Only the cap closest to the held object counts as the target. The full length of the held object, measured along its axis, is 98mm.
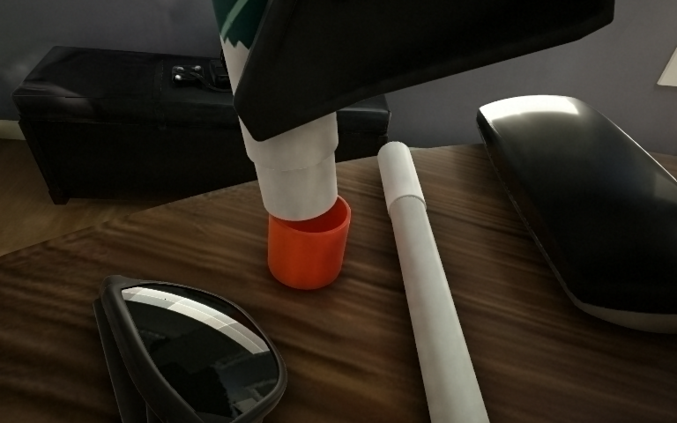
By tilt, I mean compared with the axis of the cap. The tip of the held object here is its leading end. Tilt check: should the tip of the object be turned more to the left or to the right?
left
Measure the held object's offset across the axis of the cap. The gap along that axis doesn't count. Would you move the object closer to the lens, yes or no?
No
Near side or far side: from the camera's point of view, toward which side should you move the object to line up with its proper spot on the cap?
Far side
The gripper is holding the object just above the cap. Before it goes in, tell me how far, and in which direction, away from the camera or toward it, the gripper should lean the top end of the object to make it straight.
4 degrees, away from the camera
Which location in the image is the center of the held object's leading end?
(300,196)
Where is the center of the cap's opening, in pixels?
(310,208)
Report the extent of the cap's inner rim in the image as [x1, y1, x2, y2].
[273, 187, 347, 232]
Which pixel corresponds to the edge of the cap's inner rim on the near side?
(308,232)
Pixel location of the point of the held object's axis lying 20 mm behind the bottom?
(292,141)
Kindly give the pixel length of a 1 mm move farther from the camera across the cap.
1.8
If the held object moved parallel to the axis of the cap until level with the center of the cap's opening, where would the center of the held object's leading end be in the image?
(299,209)
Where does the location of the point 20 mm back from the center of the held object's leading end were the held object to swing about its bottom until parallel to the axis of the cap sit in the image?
(305,139)
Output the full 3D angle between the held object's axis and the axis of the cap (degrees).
11 degrees
